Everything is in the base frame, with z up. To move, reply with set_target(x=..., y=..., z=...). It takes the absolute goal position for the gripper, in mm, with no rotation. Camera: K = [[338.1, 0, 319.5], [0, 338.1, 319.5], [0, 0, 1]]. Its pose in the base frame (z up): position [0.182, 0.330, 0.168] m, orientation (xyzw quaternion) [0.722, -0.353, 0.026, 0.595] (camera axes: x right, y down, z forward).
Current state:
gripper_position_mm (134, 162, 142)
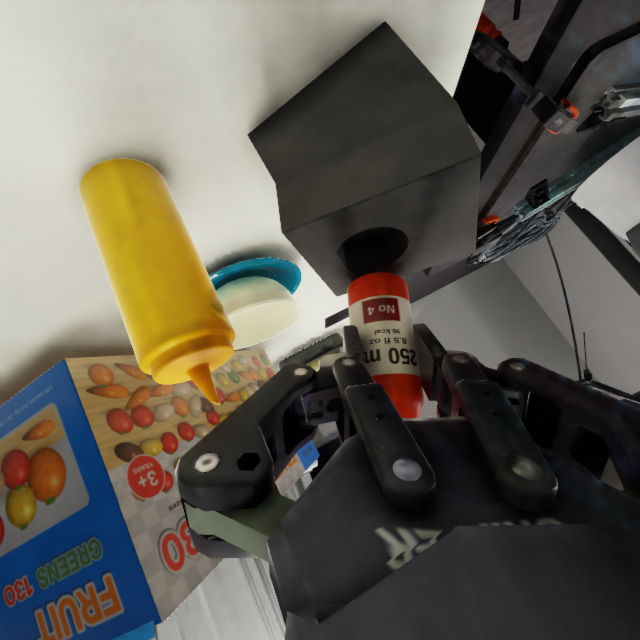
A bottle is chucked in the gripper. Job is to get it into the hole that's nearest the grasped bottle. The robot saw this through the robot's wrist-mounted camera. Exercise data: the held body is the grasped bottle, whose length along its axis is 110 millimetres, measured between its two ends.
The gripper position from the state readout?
(134, 162, 142)

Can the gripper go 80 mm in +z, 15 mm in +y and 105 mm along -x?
set_target(x=29, y=177, z=222)

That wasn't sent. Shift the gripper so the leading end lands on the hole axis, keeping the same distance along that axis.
set_target(x=144, y=184, z=139)
